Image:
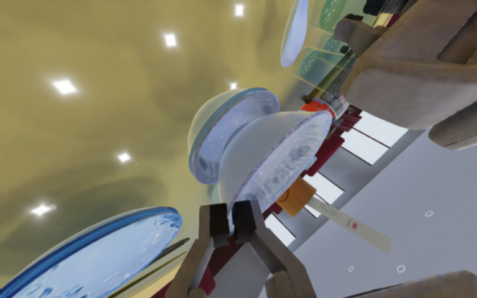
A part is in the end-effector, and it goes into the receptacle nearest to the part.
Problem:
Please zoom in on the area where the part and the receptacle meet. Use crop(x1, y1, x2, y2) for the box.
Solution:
crop(110, 0, 310, 200)
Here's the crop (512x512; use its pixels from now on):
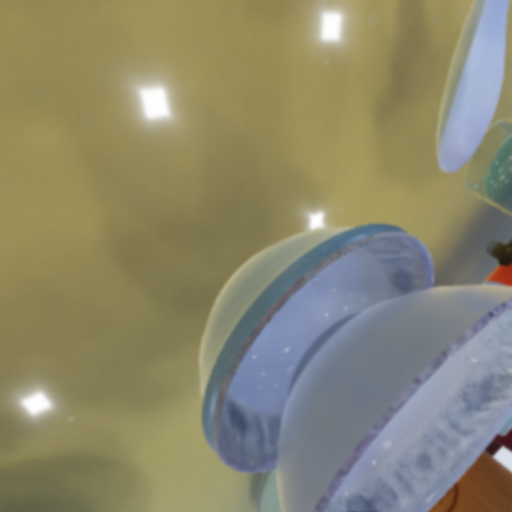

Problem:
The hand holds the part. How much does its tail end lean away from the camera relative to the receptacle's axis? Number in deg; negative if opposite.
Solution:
-6

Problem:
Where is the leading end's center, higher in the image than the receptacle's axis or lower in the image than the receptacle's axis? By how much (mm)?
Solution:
higher, 0.2 mm

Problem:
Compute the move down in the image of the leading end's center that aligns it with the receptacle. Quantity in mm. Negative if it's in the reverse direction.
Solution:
0.2

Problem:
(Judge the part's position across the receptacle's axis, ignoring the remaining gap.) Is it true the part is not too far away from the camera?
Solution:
Yes

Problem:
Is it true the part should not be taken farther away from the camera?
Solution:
No

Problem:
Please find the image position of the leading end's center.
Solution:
(341, 370)

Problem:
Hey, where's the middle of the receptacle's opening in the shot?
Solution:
(340, 369)

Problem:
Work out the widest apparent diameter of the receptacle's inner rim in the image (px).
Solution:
283 px

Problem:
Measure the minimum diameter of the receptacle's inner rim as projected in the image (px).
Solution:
125 px

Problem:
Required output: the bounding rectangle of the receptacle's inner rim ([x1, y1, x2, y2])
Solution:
[221, 240, 430, 468]

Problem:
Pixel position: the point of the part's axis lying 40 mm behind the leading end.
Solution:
(423, 440)

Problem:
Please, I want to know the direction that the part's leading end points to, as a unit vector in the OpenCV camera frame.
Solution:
[-0.63, -0.58, 0.51]

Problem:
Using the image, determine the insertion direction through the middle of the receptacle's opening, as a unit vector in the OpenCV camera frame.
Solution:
[-0.68, -0.61, 0.42]

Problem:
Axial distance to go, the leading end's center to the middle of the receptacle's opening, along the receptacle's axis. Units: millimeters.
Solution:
5.9 mm

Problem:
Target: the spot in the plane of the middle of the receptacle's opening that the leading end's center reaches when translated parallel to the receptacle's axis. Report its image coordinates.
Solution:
(331, 360)

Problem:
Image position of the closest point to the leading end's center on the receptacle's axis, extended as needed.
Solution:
(350, 378)
